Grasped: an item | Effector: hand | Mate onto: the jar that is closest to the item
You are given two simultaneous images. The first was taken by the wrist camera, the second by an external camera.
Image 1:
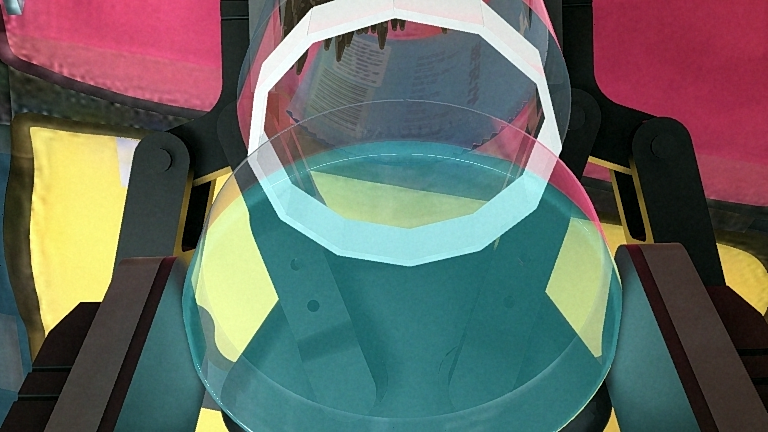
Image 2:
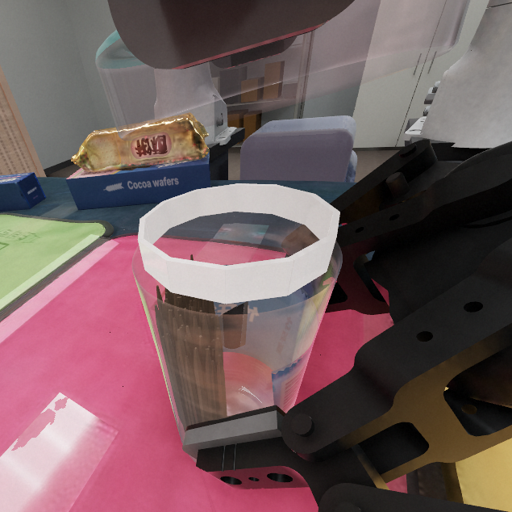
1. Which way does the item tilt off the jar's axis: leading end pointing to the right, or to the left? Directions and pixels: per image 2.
right

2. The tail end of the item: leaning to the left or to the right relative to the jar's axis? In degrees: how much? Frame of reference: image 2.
left, 6.9 degrees

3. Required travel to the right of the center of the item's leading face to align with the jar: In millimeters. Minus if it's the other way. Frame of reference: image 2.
-4.7

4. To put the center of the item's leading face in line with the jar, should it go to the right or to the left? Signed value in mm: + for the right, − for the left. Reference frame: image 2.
-4.7

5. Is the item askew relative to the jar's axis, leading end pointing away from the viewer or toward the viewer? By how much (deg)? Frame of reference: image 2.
toward, 1.1 degrees

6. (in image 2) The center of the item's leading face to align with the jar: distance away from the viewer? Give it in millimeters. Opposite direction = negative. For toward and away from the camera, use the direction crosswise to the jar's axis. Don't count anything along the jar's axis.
0.4
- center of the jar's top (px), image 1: x=402, y=154
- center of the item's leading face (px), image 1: x=401, y=280
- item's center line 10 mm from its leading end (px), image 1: x=401, y=330
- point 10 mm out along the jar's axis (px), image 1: x=402, y=195
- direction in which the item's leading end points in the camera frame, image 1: [0.01, -0.55, 0.84]
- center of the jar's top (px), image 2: x=232, y=214
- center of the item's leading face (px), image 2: x=257, y=96
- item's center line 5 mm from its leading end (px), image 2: x=256, y=61
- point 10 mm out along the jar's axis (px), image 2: x=232, y=171
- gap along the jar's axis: 22.8 mm
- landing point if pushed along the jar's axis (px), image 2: x=251, y=214
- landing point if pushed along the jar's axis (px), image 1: x=401, y=178
